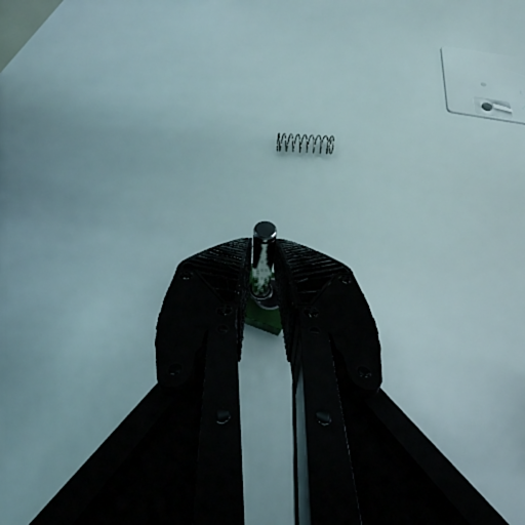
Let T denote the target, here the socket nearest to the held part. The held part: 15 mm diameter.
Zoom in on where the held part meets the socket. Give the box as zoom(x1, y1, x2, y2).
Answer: zoom(210, 220, 320, 330)
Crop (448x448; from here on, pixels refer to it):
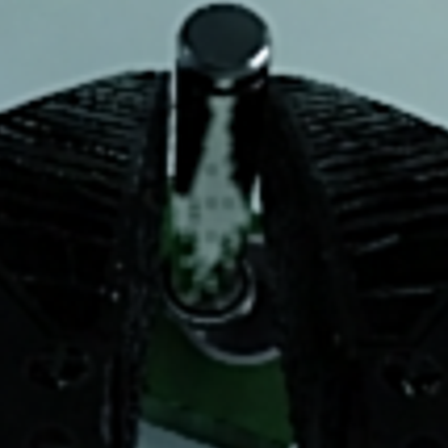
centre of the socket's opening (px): (243, 297)
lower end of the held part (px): (206, 288)
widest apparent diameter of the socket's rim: 119 px
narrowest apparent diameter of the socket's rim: 113 px
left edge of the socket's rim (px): (184, 288)
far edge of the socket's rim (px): (250, 241)
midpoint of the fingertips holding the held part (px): (213, 102)
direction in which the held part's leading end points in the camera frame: [-0.04, 0.57, 0.82]
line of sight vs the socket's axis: 17 degrees
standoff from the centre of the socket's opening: 0.0035 m
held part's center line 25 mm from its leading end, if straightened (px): (211, 232)
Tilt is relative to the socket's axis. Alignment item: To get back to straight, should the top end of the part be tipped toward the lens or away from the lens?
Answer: The top end should be tipped 12° toward the lens.
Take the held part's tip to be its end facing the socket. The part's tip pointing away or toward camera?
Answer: toward
